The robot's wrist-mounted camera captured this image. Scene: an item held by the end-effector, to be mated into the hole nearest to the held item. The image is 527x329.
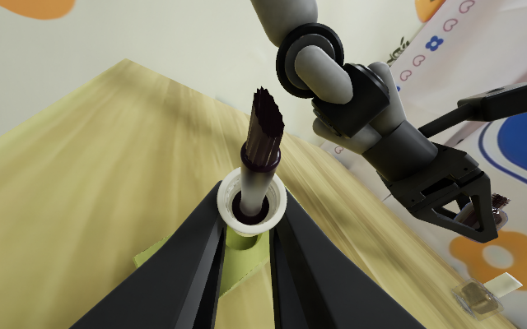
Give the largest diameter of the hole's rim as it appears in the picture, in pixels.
45 px
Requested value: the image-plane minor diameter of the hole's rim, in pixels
43 px
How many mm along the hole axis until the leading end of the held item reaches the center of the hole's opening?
Hard to tell when looking along the axis: probably 3 to 14 mm. A look from the side would settle it.
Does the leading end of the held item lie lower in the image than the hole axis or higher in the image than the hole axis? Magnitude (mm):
higher, 2.4 mm
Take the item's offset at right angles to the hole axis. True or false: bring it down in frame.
True
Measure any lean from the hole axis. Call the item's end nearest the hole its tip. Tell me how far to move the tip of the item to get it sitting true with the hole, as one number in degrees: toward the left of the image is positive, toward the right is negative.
3°
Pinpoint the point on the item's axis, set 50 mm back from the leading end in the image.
(254, 186)
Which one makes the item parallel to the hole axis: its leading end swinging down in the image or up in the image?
down
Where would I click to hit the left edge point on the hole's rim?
(219, 226)
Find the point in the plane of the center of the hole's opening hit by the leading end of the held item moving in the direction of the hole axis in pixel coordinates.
(246, 221)
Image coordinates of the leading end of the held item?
(248, 217)
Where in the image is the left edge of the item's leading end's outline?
(229, 217)
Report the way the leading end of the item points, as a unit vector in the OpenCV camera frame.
[-0.10, 0.38, 0.92]
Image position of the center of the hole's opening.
(241, 226)
